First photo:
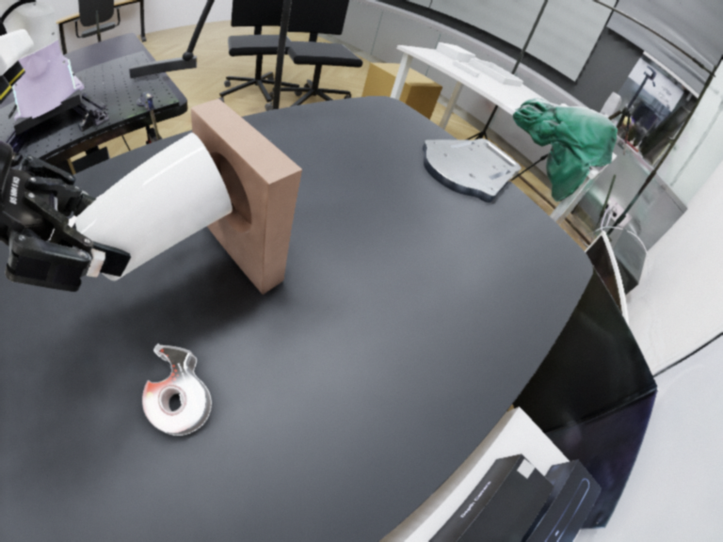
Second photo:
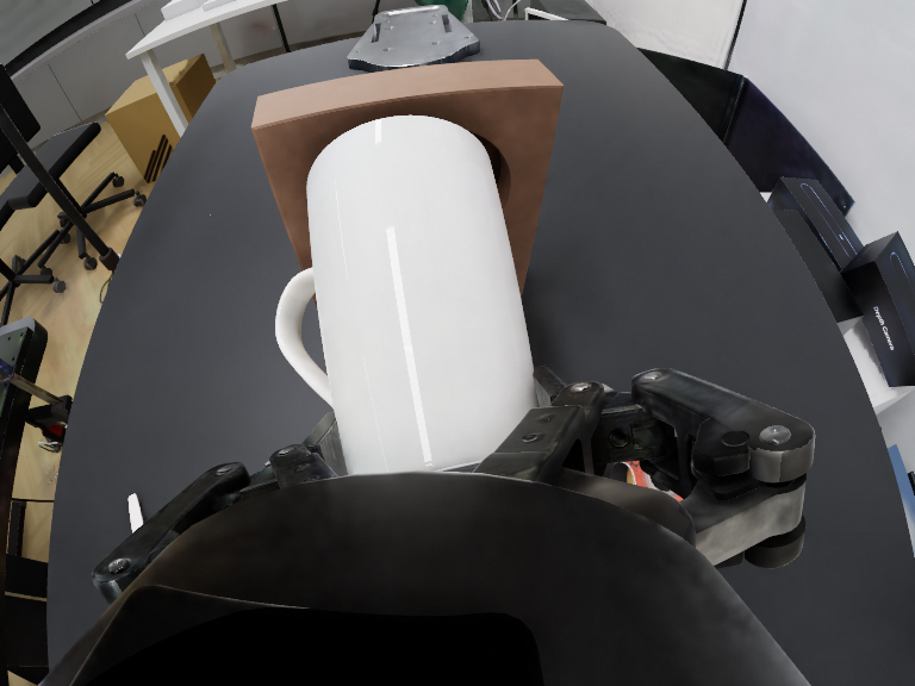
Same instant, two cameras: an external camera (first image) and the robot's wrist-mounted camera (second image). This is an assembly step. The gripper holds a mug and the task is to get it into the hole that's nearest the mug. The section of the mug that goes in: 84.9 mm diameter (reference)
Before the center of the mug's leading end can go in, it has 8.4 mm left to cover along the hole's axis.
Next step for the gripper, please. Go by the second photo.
Swing the mug's tail end 5.1° to the right and 9.9° toward the viewer, pivoting on its leading end. Shift the mug 12 mm to the right and 22 mm away from the viewer. Then push it straight in.
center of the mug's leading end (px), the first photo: (210, 172)
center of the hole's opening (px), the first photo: (227, 193)
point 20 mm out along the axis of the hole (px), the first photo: (209, 202)
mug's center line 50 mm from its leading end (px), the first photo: (164, 200)
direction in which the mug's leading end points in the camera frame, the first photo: [0.74, -0.55, 0.39]
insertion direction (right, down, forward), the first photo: [0.66, -0.51, 0.56]
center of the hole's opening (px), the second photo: (430, 200)
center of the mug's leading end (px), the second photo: (399, 184)
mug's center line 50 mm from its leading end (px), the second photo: (414, 277)
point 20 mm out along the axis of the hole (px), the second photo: (438, 226)
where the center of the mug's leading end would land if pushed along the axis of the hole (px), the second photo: (396, 174)
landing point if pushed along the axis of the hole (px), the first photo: (218, 169)
